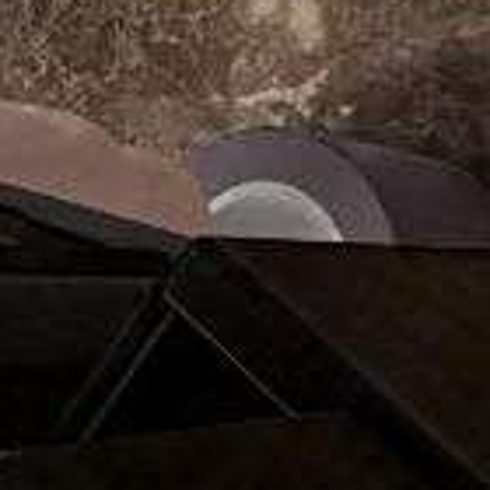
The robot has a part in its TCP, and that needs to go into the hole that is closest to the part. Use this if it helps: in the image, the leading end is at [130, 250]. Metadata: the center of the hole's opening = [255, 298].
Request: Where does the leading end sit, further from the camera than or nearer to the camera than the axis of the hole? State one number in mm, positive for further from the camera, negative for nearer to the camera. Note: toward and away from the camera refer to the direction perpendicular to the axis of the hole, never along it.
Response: -6.2
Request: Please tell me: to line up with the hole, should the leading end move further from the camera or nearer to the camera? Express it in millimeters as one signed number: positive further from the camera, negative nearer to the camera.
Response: 6.2
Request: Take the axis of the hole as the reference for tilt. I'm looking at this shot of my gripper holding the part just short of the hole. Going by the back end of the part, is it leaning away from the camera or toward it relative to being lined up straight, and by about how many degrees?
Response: Toward the camera, 13°
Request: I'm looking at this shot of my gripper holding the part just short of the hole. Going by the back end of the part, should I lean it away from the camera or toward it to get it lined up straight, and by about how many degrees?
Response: Away from the camera, 13°
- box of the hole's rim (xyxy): [177, 194, 341, 404]
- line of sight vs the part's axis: 31 degrees
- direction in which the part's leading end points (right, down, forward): [0.57, 0.08, 0.81]
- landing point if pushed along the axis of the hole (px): [294, 271]
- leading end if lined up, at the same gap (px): [91, 281]
